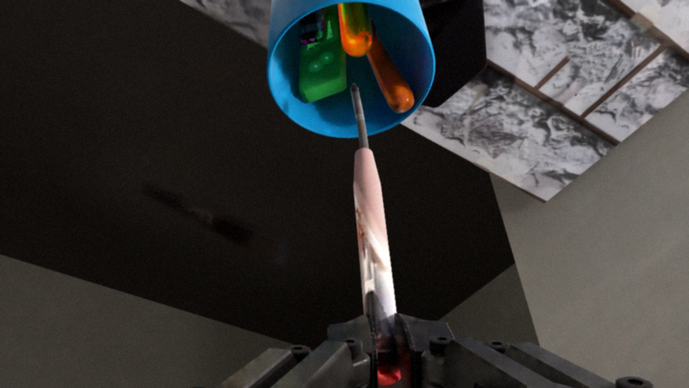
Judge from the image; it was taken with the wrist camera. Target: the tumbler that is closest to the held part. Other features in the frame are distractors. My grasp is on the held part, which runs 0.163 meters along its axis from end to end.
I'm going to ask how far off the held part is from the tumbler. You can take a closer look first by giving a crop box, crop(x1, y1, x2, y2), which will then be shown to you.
crop(210, 0, 500, 290)
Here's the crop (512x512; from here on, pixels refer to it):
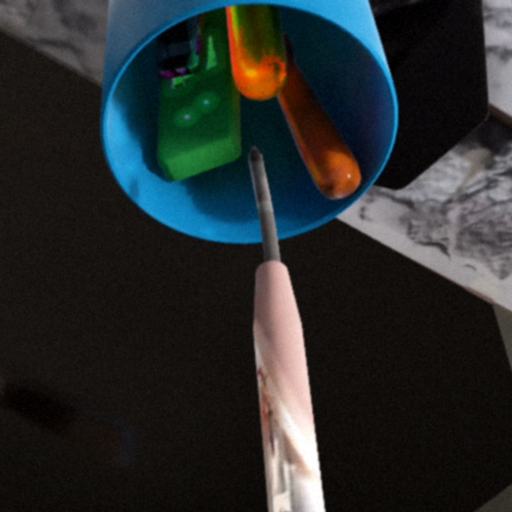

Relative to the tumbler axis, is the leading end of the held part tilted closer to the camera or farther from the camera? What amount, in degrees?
1° farther

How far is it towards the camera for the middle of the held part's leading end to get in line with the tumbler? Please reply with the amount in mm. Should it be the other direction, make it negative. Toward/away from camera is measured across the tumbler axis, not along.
4

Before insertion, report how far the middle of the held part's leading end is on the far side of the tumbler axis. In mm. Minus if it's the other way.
4

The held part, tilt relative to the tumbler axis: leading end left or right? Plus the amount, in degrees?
0°

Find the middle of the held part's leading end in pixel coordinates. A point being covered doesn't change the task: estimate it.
(253, 148)

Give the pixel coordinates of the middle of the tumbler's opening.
(249, 132)

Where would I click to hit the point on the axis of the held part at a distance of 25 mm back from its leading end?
(259, 203)

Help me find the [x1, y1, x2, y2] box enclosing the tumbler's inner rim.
[107, 6, 391, 239]

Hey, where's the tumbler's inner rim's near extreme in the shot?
(236, 5)

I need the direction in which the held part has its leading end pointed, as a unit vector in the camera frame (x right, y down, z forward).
[-0.05, -0.71, 0.71]

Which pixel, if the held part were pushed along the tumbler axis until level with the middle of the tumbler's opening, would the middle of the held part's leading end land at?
(253, 144)

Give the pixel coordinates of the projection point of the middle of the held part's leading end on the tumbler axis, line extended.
(249, 137)
